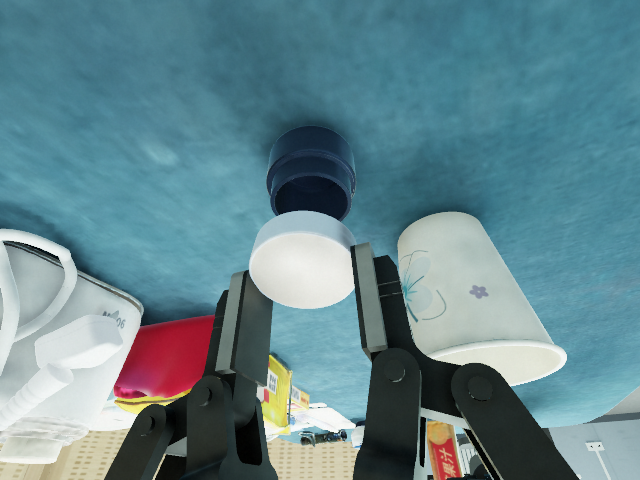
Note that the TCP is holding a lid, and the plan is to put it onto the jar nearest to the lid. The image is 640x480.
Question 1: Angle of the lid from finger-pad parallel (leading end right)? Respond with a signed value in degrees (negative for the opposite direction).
0
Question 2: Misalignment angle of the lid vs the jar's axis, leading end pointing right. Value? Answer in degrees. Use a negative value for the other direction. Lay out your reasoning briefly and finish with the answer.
Leading end at (306, 252)
10 mm back along its center line: (304, 270)
If it were straight, that would be at (305, 274)
The difference has a component of 1.5 px left
At about 2.72 px/mm, that's 1.5 / 2.72 = 0.6 mm
Its back end leans asin(0.6 / 10) = 3° that way, so its leading end points right
=> 3
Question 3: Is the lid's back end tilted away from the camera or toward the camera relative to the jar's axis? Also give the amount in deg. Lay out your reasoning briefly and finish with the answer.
If it were straight, the lid would be seen about 53° from end-on
It's seen about 43° from end-on
Its back end leans 53 - 43 = 10° toward the camera, so its leading end points away from the camera
=> Toward, 10°
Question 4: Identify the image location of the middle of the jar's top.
(311, 204)
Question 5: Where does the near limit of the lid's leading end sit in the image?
(307, 210)
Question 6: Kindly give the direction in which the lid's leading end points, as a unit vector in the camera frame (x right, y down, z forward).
[0.04, -0.65, 0.76]
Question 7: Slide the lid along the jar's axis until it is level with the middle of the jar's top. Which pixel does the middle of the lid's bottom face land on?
(307, 204)
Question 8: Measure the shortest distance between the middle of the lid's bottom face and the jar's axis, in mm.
1.7 mm
